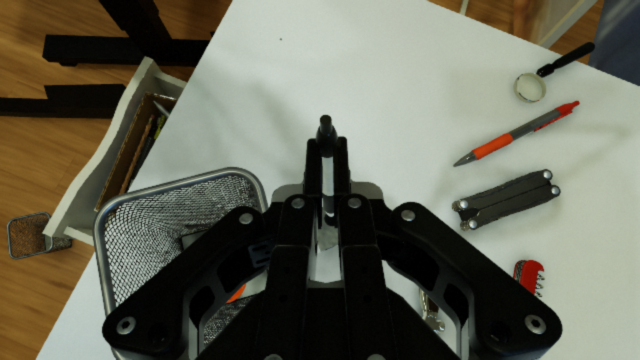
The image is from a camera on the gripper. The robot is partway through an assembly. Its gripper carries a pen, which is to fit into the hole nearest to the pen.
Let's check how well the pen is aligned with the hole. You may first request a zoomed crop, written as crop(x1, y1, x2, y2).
crop(290, 170, 390, 270)
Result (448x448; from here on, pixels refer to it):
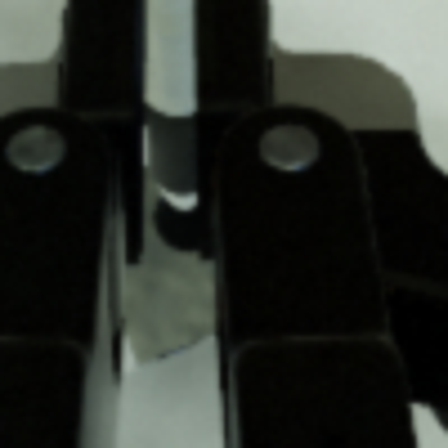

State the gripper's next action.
Tilt the pen's tail end 6° right and 8° down in the image, pivoting on its leading end. Move the pen 0.7 mm right and 2.3 mm down in the image. Then push it straight in.
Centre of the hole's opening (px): x=188, y=217
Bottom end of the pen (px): x=185, y=202
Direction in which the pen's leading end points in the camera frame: [0.04, 0.36, 0.93]
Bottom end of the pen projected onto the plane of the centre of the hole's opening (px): x=184, y=204
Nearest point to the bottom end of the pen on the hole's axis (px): x=189, y=216
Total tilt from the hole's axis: 10°
